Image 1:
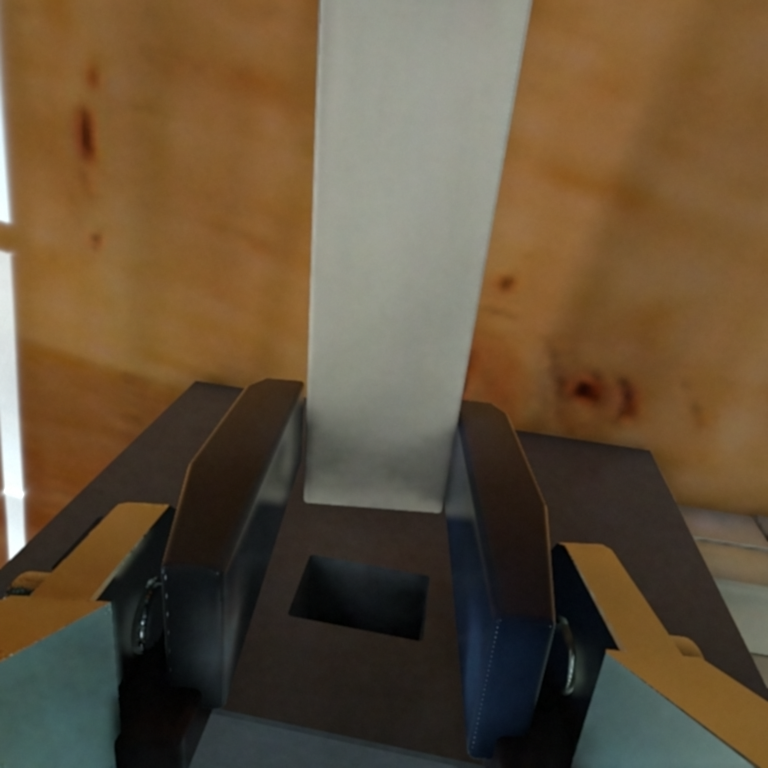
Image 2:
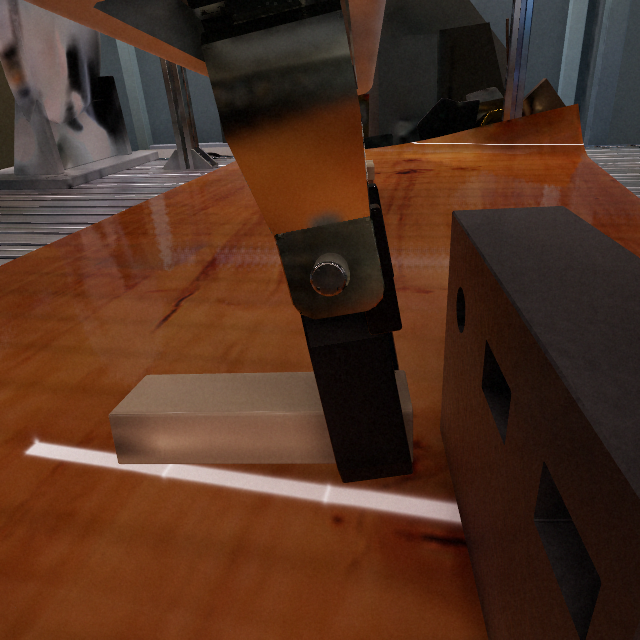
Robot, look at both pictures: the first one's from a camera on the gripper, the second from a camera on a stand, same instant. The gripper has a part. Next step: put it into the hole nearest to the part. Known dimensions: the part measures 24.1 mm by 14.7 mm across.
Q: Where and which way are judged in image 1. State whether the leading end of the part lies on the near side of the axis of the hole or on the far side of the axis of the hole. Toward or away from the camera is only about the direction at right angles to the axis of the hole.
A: Far side
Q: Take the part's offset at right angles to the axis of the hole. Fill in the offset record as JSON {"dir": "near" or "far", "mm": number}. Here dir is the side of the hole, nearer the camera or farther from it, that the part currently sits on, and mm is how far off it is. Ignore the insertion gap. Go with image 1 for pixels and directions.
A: {"dir": "far", "mm": 6.9}
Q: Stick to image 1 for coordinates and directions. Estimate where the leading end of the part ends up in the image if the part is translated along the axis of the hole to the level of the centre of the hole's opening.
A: [365, 567]
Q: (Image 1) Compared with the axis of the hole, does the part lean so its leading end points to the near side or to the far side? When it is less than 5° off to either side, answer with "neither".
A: neither
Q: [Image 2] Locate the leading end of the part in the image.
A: [408, 413]
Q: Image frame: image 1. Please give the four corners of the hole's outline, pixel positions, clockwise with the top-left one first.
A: [310, 554], [430, 576], [422, 642], [286, 615]
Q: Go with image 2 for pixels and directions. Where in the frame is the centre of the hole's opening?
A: [494, 389]
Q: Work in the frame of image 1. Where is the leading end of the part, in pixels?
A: [373, 483]
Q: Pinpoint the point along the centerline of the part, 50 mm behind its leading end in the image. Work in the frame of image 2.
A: [221, 415]
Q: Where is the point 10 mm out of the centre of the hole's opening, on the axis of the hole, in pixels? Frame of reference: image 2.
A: [454, 390]
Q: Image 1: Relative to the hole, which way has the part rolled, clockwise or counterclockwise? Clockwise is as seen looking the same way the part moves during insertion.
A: Counterclockwise
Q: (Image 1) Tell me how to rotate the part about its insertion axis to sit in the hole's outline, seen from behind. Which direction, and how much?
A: Clockwise, 8.4 degrees
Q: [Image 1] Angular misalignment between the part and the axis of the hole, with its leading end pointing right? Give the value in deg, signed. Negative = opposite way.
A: -0.3
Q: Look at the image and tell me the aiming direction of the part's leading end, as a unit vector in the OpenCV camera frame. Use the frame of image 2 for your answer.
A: [1.00, -0.03, -0.09]
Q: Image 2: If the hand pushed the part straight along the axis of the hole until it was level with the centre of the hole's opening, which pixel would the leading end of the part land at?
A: [492, 412]
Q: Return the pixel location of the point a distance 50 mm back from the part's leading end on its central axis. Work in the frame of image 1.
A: [402, 203]
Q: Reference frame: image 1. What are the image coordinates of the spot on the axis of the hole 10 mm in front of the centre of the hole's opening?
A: [365, 556]
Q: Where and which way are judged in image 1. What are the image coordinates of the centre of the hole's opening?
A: [362, 594]
